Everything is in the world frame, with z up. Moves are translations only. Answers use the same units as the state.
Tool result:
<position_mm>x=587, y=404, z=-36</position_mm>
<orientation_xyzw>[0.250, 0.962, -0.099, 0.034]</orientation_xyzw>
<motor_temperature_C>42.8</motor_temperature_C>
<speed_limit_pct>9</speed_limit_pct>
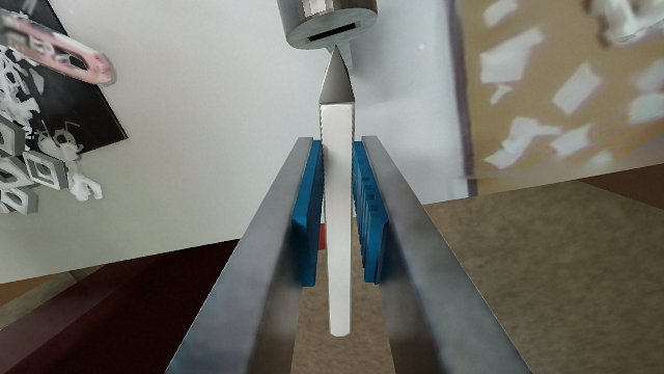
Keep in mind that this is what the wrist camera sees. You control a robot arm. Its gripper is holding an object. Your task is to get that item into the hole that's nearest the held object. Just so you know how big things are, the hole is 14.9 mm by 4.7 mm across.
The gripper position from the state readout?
x=587, y=404, z=-36
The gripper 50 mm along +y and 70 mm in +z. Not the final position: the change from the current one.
x=0, y=50, z=70
